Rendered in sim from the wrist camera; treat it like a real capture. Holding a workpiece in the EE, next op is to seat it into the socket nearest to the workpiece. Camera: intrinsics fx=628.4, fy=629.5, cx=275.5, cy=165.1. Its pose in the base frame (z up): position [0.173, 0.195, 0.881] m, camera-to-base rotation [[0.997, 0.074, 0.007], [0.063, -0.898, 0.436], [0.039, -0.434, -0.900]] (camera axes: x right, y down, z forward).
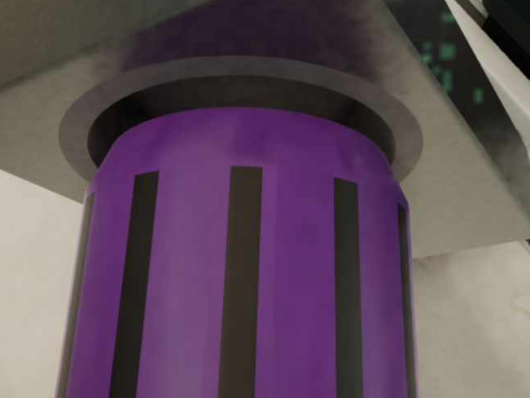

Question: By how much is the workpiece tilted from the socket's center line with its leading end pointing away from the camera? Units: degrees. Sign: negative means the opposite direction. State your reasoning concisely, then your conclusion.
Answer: If it were straight, the workpiece would be seen about 65° from end-on
It's seen about 68° from end-on
Its back end leans 68 - 65 = 3° away from the camera, so its leading end points towards the camera
Final answer: -3
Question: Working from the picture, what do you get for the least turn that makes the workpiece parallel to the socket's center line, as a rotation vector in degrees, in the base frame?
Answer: [-3, 0, 2]
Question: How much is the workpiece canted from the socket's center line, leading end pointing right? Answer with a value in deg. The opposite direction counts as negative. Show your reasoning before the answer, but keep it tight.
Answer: Leading end at (249, 170)
30 mm back along its center line: (241, 354)
If it were straight, that would be at (247, 352)
The difference has a component of 5.3 px left
At about 6.68 px/mm, that's 5.3 / 6.68 = 0.8 mm
Its back end leans asin(0.8 / 30) = 2° that way, so its leading end points right
Final answer: 2
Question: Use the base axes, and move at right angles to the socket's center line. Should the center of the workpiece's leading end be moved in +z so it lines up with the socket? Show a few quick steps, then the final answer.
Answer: Move right ≈ -1.2 mm, along [1.00, 0.07, -0.01]
Move away from the camera ≈ 4.2 mm, along [-0.01, 0.00, -1.00]
z: -1.2 × -0.01 + 4.2 × -1.0 = -4.2 mm
Final answer: no
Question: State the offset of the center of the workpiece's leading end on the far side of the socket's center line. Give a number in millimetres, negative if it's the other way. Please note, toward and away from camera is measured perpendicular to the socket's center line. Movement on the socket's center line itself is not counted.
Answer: -4.2
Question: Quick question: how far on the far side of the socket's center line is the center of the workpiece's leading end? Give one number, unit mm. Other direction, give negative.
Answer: -4.2
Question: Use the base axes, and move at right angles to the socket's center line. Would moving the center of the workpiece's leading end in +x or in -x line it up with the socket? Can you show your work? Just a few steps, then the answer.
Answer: Move right ≈ -1.2 mm, along [1.00, 0.07, -0.01]
Move away from the camera ≈ 4.2 mm, along [-0.01, 0.00, -1.00]
x: -1.2 × 1.0 + 4.2 × -0.01 = -1.2 mm
Final answer: -x
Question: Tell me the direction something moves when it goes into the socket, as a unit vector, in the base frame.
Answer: [-0.07, 1.00, 0.00]
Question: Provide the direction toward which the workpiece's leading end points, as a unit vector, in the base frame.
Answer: [-0.04, 1.00, 0.06]
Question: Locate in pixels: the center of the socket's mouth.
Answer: (243, 160)
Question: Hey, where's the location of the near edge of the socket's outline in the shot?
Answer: (243, 74)
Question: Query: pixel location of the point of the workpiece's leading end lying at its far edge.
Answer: (248, 213)
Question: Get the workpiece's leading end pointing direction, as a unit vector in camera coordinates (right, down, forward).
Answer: [0.02, -0.92, 0.38]
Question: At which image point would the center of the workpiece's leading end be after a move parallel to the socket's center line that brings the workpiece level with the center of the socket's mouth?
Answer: (250, 149)
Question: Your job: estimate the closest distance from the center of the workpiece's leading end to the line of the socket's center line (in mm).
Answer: 4.4
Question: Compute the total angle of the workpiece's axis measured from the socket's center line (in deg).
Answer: 4
